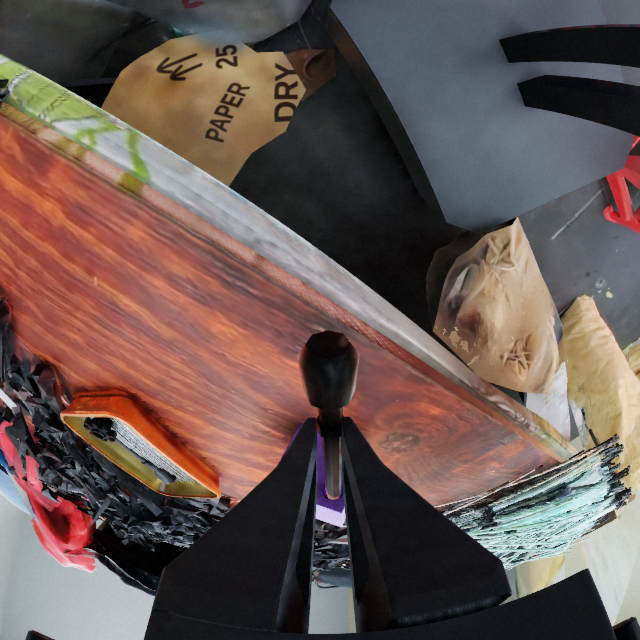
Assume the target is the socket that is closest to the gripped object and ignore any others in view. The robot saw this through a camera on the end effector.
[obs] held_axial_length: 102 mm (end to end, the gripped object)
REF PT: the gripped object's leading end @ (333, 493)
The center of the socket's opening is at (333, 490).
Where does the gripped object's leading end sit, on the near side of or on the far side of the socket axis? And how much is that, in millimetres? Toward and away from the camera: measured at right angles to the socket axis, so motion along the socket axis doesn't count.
2.9 mm to the near side

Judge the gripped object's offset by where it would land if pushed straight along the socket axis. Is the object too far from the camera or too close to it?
Too close to the camera, by 2.9 mm.

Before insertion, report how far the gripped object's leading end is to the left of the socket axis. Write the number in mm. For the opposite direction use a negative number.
-0.1

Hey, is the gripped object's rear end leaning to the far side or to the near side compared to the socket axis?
far side

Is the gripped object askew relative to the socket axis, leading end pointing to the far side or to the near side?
near side

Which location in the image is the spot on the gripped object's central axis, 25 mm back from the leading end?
(332, 473)

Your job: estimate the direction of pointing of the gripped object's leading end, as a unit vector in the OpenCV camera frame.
[0.05, 0.81, 0.58]

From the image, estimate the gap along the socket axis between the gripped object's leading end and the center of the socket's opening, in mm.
3.5

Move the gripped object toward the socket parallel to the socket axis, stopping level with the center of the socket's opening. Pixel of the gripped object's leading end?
(333, 495)
